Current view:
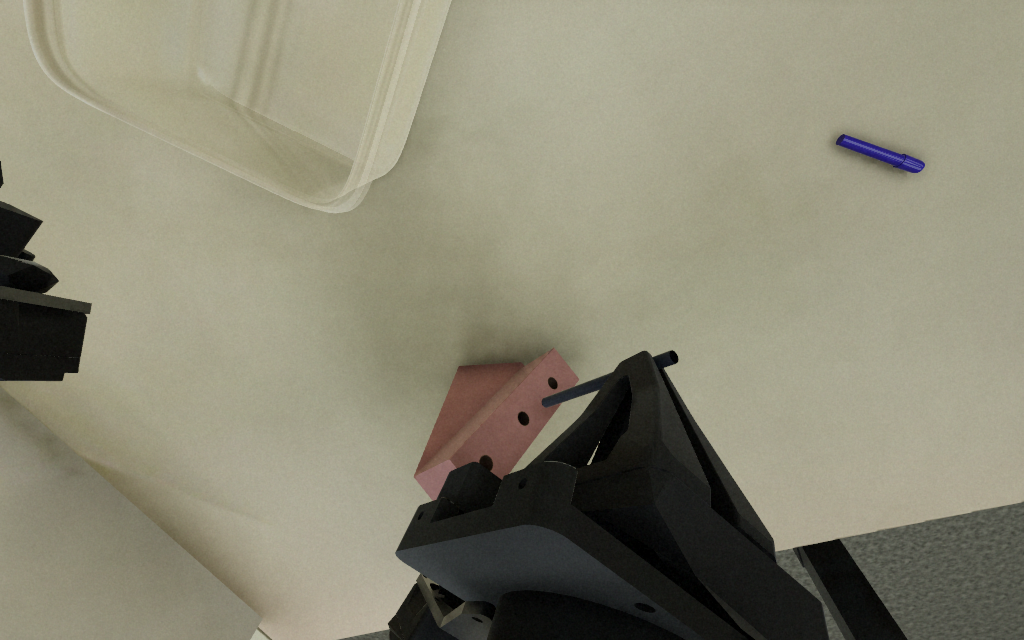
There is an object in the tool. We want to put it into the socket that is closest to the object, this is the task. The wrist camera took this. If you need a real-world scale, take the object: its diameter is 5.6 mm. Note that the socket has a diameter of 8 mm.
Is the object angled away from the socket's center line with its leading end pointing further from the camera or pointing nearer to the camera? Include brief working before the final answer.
If it were straight, the object would be seen about 46° from end-on
It's seen about 40° from end-on
Its rear end leans 46 - 40 = 6° nearer to the camera, so its leading end points further from the camera
Answer: further
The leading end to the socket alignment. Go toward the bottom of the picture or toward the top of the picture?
down
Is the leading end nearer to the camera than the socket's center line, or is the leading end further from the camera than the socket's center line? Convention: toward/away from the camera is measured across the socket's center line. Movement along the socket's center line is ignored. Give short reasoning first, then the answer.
Leading end at (545, 402), socket at (523, 418)
Gap along the axis ≈ 25.3 mm
Pushed straight in, it lands at (517, 417)
Its miss has a component of 4.8 px nearer to the camera
Scale that way ≈ 1.27 px/mm
Offset = 4.8 / 1.27 = 3.8 mm
Answer: nearer
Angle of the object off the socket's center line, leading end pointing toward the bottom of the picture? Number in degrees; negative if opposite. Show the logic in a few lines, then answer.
Leading end at (545, 402)
50 mm back along its center line: (613, 378)
If it were straight, that would be at (615, 367)
The difference has a component of 9.5 px toward the bottom of the picture
At about 2.26 px/mm, that's 9.5 / 2.26 = 4.2 mm
Its rear end leans asin(4.2 / 50) = 5° that way, so its leading end points toward the top of the picture
Answer: -5
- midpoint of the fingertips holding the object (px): (640, 363)
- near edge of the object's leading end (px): (541, 404)
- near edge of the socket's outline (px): (518, 420)
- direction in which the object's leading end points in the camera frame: [-0.55, 0.37, 0.75]
